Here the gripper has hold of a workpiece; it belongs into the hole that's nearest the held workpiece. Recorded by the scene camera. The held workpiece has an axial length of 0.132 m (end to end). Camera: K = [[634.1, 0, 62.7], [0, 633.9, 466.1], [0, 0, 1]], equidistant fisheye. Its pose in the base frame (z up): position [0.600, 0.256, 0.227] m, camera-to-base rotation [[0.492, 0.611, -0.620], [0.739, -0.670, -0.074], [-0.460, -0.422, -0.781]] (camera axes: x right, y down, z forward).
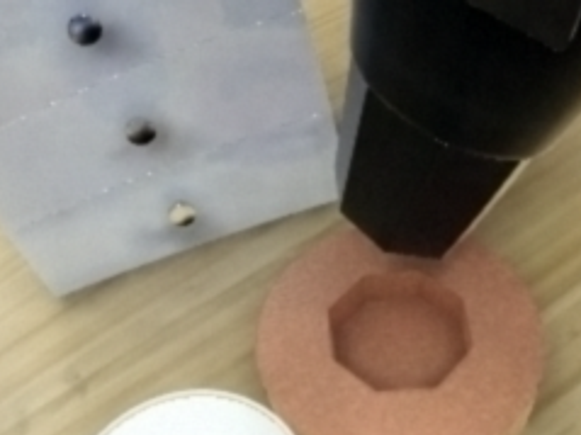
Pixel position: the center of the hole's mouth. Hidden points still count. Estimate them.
(398, 327)
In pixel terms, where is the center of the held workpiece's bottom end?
(403, 197)
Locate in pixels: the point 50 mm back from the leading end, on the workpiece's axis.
(446, 102)
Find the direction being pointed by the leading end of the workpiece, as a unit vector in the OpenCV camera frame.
[0.17, 0.21, 0.96]
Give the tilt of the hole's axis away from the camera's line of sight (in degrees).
37°
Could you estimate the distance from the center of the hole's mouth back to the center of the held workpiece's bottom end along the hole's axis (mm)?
44.5 mm
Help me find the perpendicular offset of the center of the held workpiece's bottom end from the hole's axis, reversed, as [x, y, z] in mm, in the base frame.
[11.3, -22.2, 0.0]
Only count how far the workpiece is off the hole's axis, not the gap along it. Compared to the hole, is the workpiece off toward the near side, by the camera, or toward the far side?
Toward the far side, 24.2 mm.
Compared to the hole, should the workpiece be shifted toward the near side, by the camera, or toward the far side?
Toward the near side, 24.2 mm.
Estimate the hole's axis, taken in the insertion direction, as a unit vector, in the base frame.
[0.00, 0.00, -1.00]
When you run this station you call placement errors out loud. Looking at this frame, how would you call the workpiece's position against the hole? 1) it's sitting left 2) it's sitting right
2
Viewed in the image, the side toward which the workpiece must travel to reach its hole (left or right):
Left
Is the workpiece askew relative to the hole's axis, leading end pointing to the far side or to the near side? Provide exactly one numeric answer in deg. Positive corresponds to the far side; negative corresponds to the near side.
11
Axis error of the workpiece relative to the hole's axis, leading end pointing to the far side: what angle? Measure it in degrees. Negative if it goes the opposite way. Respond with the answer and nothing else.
11
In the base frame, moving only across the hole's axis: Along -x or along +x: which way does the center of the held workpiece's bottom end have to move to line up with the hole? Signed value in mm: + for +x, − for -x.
11.3
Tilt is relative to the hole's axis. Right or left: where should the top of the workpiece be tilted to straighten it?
left
